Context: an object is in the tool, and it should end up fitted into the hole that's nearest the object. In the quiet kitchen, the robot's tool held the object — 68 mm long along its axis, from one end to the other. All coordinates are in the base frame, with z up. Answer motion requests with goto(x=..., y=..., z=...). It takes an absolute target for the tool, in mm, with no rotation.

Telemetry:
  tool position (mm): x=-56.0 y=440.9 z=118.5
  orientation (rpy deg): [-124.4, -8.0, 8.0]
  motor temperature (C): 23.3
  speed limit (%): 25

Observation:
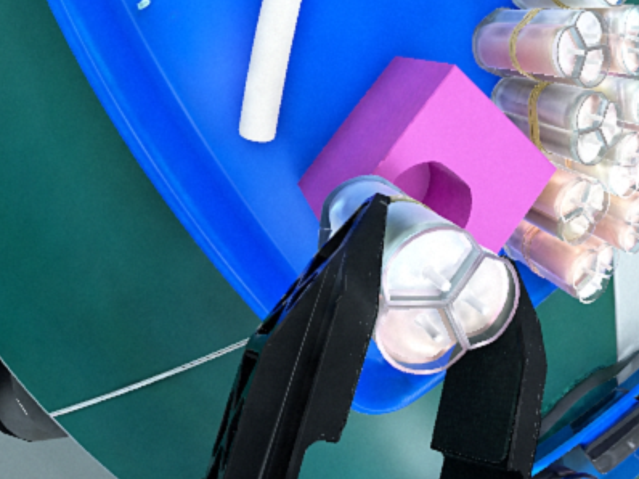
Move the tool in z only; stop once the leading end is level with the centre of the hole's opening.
goto(x=-56.0, y=440.9, z=109.1)
